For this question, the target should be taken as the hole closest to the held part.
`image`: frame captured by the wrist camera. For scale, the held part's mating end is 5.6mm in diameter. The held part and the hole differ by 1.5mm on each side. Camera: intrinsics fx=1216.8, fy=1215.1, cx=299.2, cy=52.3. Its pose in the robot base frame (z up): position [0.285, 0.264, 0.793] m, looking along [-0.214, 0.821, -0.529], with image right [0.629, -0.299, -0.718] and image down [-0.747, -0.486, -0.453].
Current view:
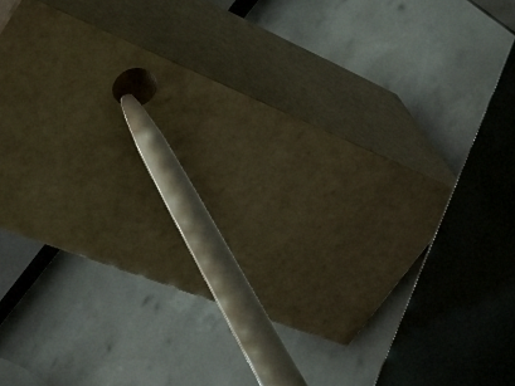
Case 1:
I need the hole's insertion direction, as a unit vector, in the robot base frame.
[0.00, 1.00, 0.00]

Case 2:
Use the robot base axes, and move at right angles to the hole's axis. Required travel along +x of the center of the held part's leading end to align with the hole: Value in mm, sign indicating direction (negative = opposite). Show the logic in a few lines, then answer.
Move right ≈ 2.2 mm, along [0.81, 0.00, -0.59]
Move farther from the camera ≈ -0.7 mm, along [-0.59, 0.00, -0.81]
x: 2.2 × 0.81 + -0.7 × -0.59 = 2.2 mm
Final answer: 2.2

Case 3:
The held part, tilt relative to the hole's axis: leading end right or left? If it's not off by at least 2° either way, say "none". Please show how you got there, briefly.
Leading end at (126, 97)
50 mm back along its center line: (222, 274)
If it were straight, that would be at (184, 264)
The difference has a component of 32.5 px right
At about 6.46 px/mm, that's 32.5 / 6.46 = 5.0 mm
Its tail end leans asin(5.0 / 50) = 6° that way, so its leading end points left
Final answer: left

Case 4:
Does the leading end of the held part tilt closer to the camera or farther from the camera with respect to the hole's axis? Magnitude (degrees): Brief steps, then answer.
Leading end at (126, 97)
50 mm back along its center line: (222, 274)
If it were straight, that would be at (184, 264)
The difference has a component of 24.6 px farther from the camera
At about 4.8 px/mm, that's 24.6 / 4.8 = 5.1 mm
Its tail end leans asin(5.1 / 50) = 6° that way, so its leading end points closer to the camera
Final answer: closer, 6°

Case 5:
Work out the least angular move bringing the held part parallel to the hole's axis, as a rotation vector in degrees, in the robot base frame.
[-8, 0, -1]

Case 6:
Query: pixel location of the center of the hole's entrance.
(134, 87)

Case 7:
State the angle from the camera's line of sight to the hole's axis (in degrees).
33°

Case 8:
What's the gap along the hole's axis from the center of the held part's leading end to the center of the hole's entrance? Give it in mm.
1.2 mm

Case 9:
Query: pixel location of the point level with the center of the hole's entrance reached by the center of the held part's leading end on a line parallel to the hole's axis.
(124, 94)

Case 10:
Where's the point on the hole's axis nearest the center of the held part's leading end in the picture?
(136, 90)

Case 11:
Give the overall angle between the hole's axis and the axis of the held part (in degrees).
8°
